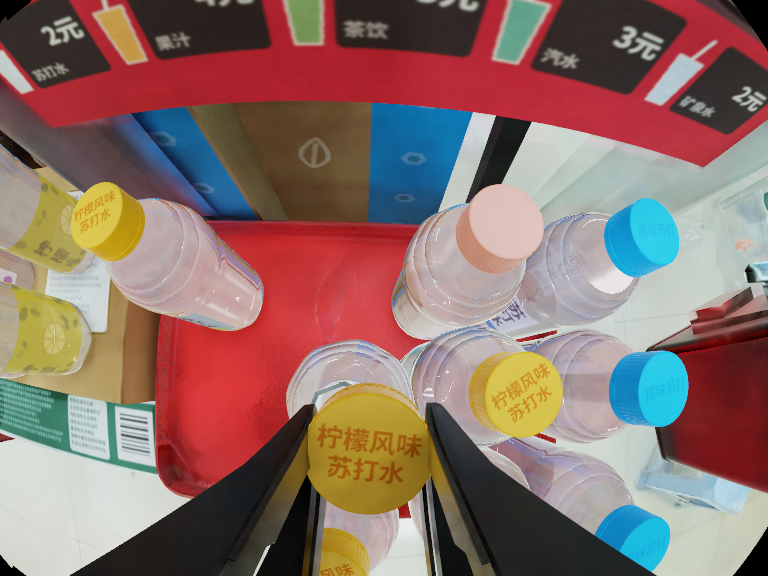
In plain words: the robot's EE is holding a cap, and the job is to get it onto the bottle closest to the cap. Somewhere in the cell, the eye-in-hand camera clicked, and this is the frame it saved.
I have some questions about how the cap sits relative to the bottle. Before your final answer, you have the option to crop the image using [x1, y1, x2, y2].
[250, 346, 480, 576]
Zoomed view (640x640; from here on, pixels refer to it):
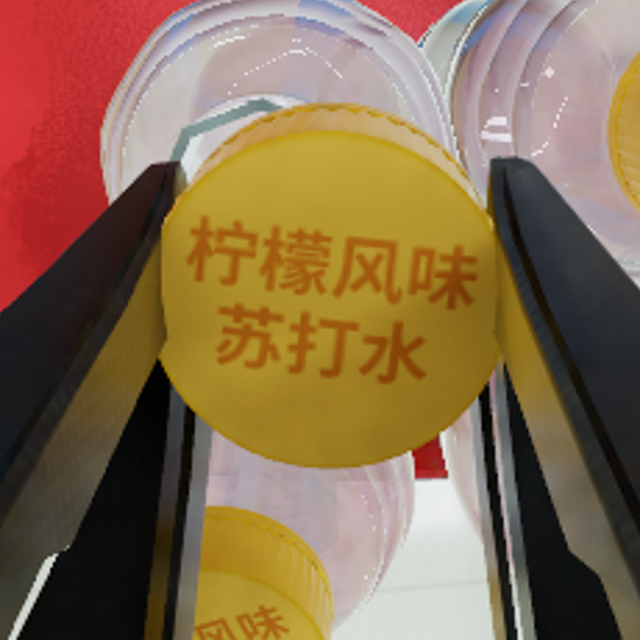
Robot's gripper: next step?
Swing the cap's tail end 2 degrees up in the image, pivoting on its leading end. Shift the cap 7.9 mm left and 2.2 mm up in the image. Then push it straight on.
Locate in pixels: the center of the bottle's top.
x=261, y=208
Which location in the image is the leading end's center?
x=331, y=258
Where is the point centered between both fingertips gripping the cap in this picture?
x=331, y=218
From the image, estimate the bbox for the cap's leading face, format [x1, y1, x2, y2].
[172, 101, 491, 404]
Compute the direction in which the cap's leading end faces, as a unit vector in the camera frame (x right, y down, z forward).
[-0.02, 0.16, 0.99]
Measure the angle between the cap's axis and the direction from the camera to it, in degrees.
13
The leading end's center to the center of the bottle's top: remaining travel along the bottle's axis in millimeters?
Unclear when looking along the axis: probably 17 to 30 mm. A side view would settle it.
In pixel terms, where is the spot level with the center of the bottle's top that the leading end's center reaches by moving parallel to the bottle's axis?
x=329, y=226
